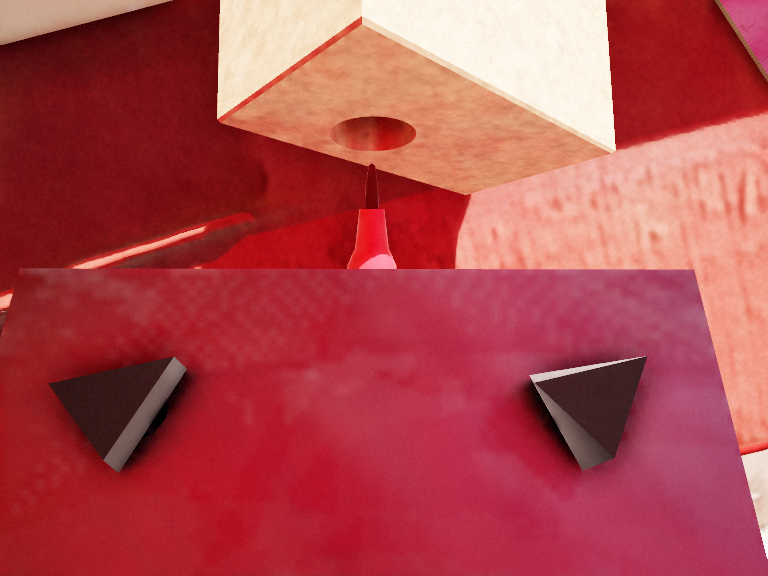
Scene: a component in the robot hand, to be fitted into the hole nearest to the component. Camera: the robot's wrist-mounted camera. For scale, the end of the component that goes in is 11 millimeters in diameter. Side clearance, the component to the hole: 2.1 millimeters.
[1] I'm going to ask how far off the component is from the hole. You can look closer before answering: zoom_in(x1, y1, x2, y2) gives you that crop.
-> zoom_in(260, 110, 470, 320)
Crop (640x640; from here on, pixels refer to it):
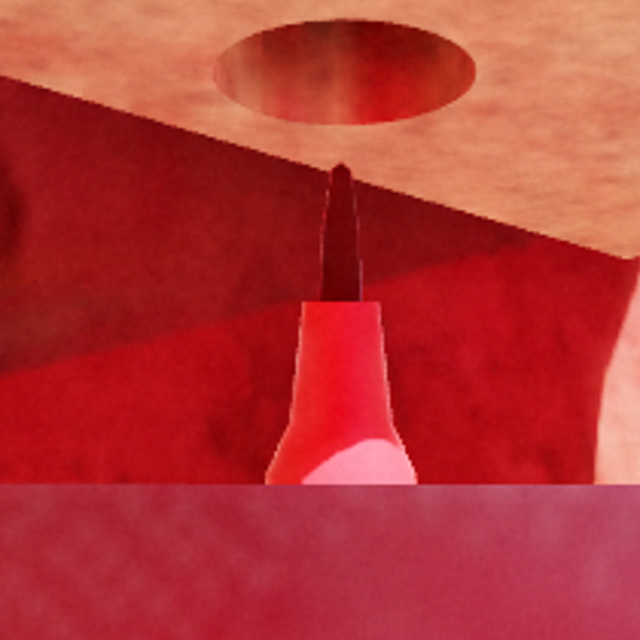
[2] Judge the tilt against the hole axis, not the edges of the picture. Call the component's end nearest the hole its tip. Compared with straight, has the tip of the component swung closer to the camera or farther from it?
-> closer
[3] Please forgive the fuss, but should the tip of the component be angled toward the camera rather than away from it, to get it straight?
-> No
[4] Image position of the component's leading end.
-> (340, 161)
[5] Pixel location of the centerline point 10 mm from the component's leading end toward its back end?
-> (341, 336)
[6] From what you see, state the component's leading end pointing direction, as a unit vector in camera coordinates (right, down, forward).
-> [0.00, -0.99, -0.13]
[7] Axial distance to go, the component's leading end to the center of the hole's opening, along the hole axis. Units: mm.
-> 5.1 mm
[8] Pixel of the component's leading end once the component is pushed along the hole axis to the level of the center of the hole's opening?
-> (340, 76)
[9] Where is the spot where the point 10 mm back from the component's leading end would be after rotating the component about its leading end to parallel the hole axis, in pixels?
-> (342, 331)
